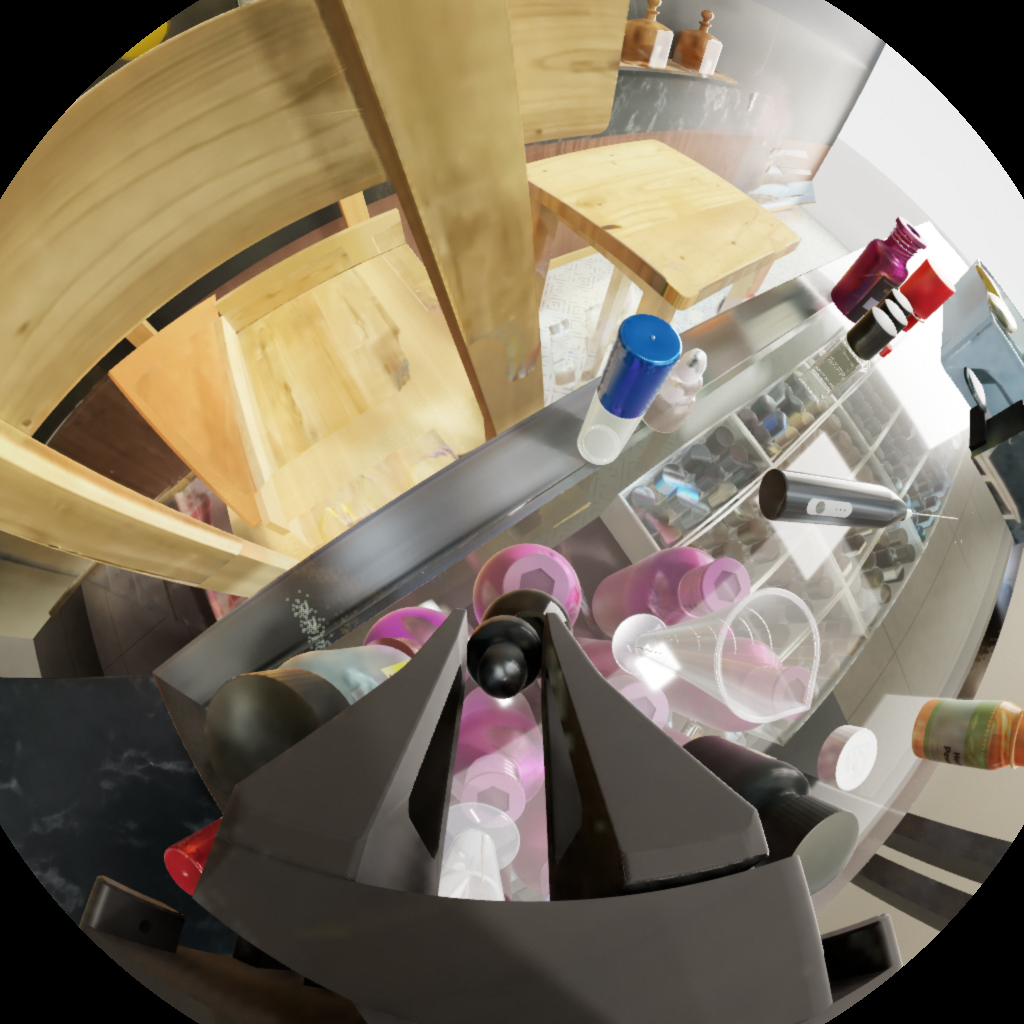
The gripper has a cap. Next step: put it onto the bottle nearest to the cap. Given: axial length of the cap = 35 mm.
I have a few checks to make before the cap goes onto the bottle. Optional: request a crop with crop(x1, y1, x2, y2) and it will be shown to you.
crop(440, 570, 620, 750)
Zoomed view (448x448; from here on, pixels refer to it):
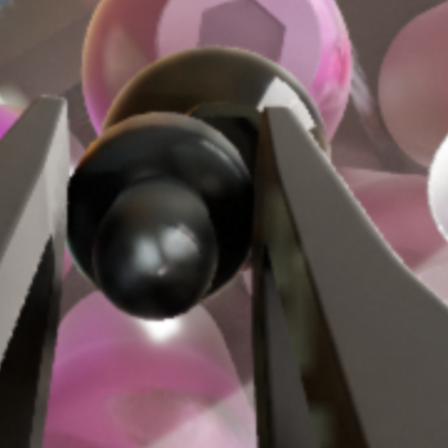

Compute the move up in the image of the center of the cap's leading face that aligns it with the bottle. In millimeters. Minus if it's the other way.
3.9

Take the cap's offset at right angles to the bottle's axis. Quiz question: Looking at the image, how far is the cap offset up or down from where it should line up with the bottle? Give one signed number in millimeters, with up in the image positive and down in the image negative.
-3.9 mm

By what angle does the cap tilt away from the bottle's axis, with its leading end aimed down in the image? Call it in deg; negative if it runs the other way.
-8.0

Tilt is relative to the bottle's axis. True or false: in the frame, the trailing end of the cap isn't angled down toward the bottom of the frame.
False

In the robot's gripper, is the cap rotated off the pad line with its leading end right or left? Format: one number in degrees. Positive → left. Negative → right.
-0.5

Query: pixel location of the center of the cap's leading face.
(162, 199)

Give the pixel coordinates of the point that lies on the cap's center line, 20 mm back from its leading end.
(157, 237)

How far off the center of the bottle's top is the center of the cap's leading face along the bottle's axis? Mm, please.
Can't tell exactly when looking along the axis: probably 1 to 15 mm. A look from the side would settle it.

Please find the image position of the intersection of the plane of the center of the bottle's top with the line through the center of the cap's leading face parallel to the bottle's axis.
(161, 197)

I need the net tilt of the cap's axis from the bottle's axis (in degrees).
8.1

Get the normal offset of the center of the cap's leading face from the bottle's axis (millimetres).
8.9
